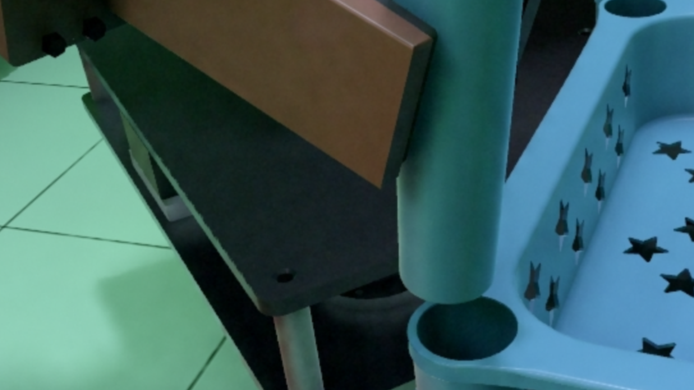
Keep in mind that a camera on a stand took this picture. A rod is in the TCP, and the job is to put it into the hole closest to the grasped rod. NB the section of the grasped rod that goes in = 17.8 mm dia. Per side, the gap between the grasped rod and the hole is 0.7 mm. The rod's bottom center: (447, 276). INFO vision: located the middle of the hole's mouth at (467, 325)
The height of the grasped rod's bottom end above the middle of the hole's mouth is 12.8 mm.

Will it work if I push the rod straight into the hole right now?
No. Swing the rod's rear end 4.6° left and 3.6° to the far side, pivoting on its bottom. Shift the rod 3 mm right and 1 mm to the far side. Then slide it straight in.
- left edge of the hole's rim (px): (416, 328)
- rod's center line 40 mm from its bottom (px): (454, 82)
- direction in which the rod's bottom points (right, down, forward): [-0.01, 0.77, 0.64]
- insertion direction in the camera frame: [0.07, 0.80, 0.59]
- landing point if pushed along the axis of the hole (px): (450, 329)
